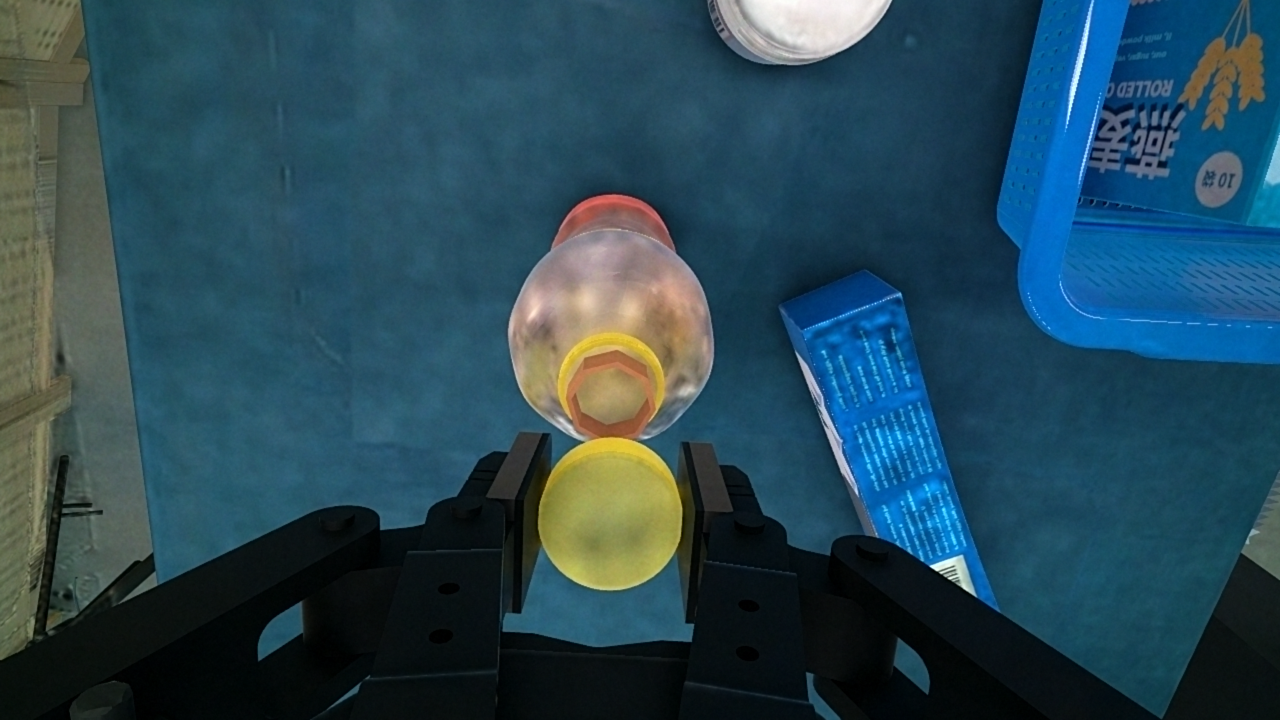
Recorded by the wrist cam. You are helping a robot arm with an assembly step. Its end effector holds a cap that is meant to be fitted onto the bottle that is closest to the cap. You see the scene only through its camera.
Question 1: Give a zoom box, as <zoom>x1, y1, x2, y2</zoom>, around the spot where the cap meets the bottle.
<zoom>470, 340, 840, 710</zoom>
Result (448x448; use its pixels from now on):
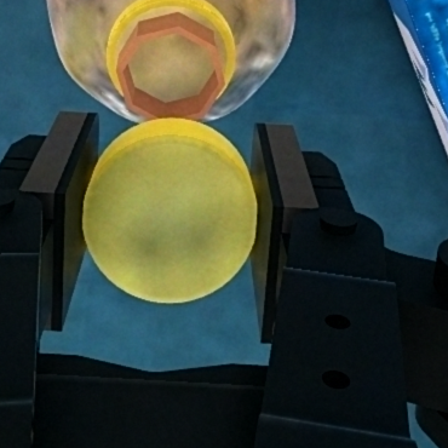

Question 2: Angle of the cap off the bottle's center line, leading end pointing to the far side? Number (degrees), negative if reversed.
13

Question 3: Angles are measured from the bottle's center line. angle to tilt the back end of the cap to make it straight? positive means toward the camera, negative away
-13°

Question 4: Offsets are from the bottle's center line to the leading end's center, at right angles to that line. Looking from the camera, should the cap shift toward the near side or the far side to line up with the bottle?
Near side

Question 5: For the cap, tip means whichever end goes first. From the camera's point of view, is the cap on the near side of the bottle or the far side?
The far side.

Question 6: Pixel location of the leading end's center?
[171, 195]

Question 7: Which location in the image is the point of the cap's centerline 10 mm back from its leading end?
[170, 213]

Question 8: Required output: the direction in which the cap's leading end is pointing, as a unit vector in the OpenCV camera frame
[-0.03, -0.11, 0.99]

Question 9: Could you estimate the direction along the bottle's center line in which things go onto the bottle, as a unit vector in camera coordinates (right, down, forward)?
[-0.03, -0.34, 0.94]

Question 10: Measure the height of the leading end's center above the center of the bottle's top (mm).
37.2

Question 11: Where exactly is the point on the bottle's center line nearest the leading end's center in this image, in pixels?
[169, 160]

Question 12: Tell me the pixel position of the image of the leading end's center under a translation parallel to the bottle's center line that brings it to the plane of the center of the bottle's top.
[172, 107]

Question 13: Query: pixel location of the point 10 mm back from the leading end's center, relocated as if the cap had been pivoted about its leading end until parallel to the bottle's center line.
[170, 226]
